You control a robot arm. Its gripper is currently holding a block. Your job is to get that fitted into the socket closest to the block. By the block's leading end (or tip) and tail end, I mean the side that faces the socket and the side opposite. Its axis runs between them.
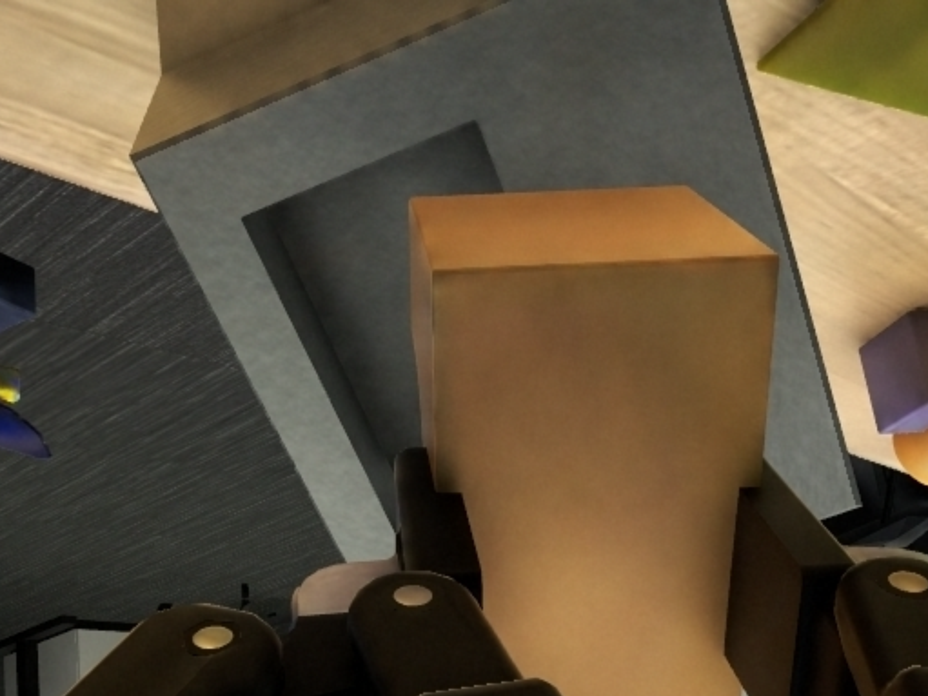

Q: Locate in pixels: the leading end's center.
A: (540, 448)

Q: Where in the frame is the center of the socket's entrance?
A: (445, 375)

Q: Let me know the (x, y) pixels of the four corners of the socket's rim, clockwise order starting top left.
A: (238, 217), (476, 118), (626, 512), (420, 584)

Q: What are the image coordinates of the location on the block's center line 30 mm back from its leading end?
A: (580, 543)

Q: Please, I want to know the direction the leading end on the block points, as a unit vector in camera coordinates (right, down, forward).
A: [-0.04, -0.38, 0.92]

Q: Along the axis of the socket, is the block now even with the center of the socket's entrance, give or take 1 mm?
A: no

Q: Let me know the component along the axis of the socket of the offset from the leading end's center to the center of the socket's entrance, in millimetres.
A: 32 mm

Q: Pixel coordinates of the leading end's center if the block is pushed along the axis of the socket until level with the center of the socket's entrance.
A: (513, 349)

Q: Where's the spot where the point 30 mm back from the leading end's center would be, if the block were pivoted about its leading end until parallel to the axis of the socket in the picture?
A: (574, 572)

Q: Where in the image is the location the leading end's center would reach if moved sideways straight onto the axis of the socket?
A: (462, 476)

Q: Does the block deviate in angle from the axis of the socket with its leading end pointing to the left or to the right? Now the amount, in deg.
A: left, 3°

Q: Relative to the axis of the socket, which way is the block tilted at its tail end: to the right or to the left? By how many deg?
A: right, 3°

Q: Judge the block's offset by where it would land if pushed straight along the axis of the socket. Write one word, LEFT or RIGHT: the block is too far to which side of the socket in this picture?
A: RIGHT

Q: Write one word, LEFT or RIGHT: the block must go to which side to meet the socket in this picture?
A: LEFT

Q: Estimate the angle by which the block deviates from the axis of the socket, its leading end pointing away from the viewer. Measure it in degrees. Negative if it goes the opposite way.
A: 8

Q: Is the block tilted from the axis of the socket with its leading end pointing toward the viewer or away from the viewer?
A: away

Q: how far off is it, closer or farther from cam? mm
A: closer, 2 mm

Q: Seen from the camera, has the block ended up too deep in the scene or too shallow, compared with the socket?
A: Too shallow

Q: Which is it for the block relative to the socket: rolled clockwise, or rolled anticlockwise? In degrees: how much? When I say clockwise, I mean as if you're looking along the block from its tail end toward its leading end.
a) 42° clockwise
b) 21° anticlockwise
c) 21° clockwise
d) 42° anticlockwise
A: c

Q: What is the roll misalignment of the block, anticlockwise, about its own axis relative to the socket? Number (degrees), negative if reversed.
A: -21
